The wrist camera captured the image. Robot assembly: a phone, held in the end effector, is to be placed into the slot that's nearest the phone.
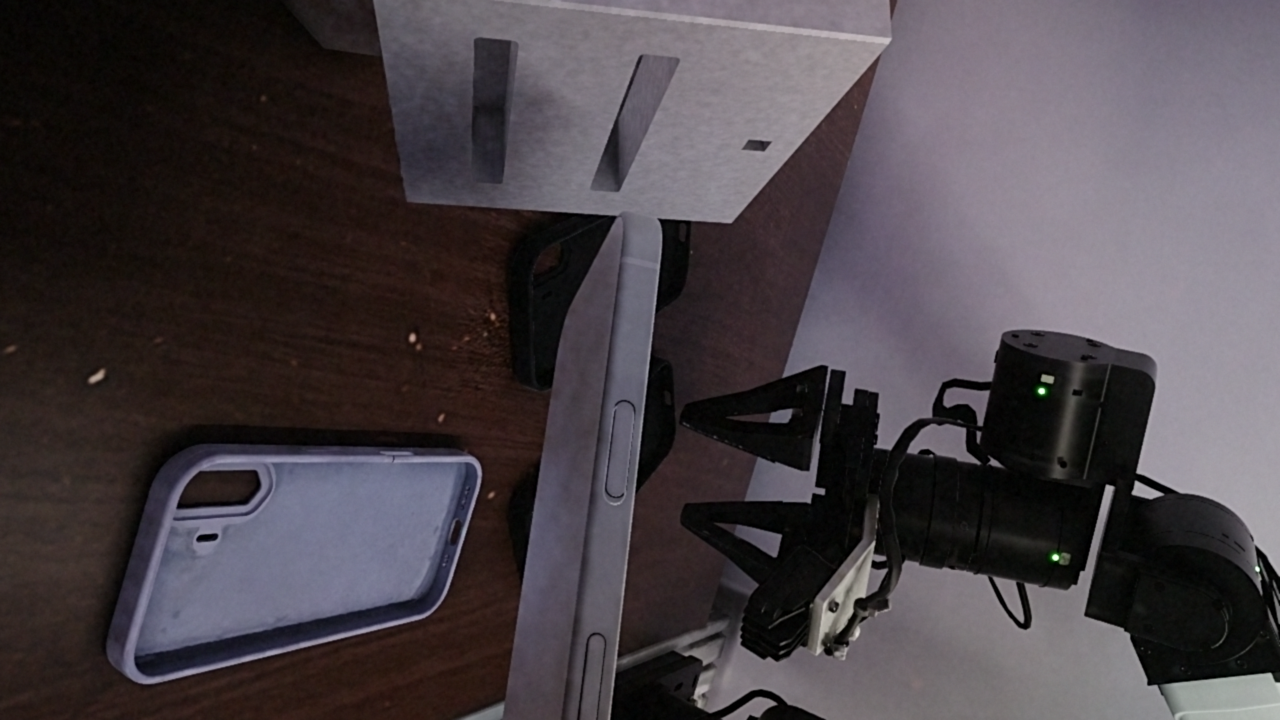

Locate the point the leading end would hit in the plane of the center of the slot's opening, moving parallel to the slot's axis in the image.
(607, 136)
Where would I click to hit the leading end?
(606, 266)
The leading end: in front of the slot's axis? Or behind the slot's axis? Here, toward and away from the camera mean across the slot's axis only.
behind
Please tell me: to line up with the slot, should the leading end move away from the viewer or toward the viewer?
toward
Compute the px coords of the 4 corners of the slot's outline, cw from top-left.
(639, 53), (681, 57), (619, 192), (588, 190)
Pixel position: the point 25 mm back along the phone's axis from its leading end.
(593, 366)
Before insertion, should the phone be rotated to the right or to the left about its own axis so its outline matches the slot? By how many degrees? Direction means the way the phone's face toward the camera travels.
4 degrees left
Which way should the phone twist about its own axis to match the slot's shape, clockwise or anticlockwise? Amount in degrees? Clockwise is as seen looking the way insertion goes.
4 degrees anticlockwise
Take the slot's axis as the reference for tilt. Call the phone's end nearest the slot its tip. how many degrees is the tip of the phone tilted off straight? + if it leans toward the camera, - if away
-10°
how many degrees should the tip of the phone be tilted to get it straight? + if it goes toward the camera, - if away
+10°
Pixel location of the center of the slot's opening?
(627, 134)
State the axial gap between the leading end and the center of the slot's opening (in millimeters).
32
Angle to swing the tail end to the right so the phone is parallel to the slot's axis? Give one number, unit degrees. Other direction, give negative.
7
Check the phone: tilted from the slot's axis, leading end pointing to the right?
yes
